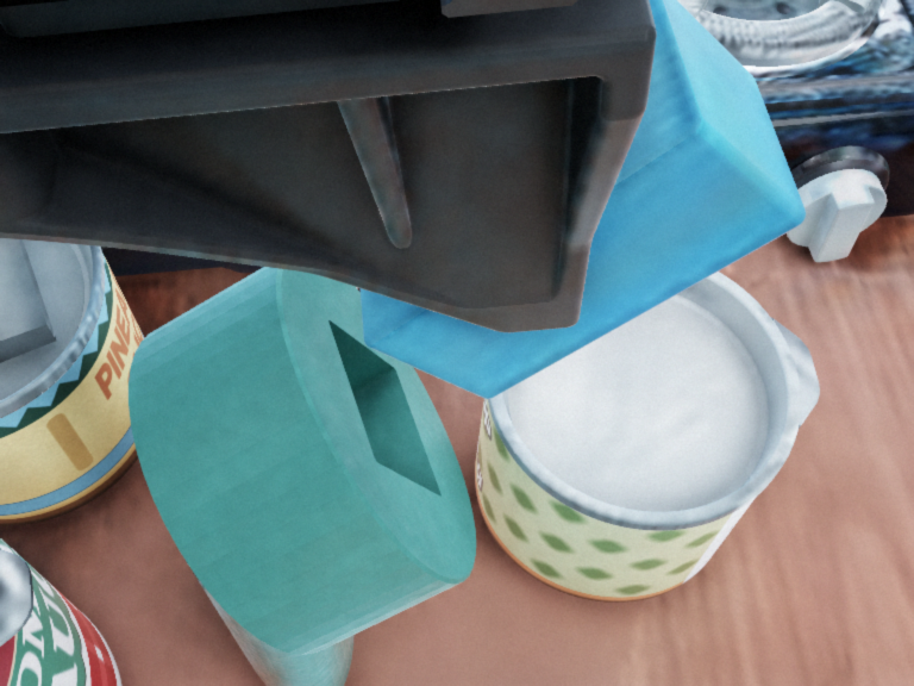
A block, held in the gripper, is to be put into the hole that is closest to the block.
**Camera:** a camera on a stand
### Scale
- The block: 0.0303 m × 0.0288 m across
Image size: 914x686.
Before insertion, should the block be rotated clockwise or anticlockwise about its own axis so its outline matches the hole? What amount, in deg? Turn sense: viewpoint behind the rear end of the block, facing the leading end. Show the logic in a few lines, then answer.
Across its leading end, its midline runs from [411, 235] to [427, 378]
Matched to the hole, that would run from [401, 231] to [438, 381]
So it's rolled about 10° clockwise
Final answer: 10 degrees anticlockwise
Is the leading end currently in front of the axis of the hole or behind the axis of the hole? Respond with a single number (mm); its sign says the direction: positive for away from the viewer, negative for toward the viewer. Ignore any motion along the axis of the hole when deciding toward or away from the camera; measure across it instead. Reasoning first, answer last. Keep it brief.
Leading end at [419, 303], hole at [386, 410]
Gap along the axis ≈ 19.9 mm
Pushed straight in, it lands at [322, 357]
Its miss has a component of 30.7 px toward the viewer
Scale that way ≈ 1.64 px/mm
Offset = 30.7 / 1.64 = 18.7 mm
Final answer: -18.7
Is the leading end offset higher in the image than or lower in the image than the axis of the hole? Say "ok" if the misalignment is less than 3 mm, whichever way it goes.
higher
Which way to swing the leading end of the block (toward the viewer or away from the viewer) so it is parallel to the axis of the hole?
toward
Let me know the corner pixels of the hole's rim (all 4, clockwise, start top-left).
[327, 318], [395, 368], [442, 497], [375, 461]
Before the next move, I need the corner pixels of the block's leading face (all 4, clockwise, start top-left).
[351, 202], [466, 266], [485, 403], [361, 349]
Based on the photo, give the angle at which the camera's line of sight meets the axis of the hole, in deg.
73
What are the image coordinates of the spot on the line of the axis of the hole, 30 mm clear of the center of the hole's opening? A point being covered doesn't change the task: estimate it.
[521, 338]
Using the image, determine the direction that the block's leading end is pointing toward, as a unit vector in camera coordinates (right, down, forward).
[-0.72, 0.44, 0.54]
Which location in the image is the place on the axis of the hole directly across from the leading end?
[475, 363]
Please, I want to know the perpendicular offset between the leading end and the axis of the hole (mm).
23.5
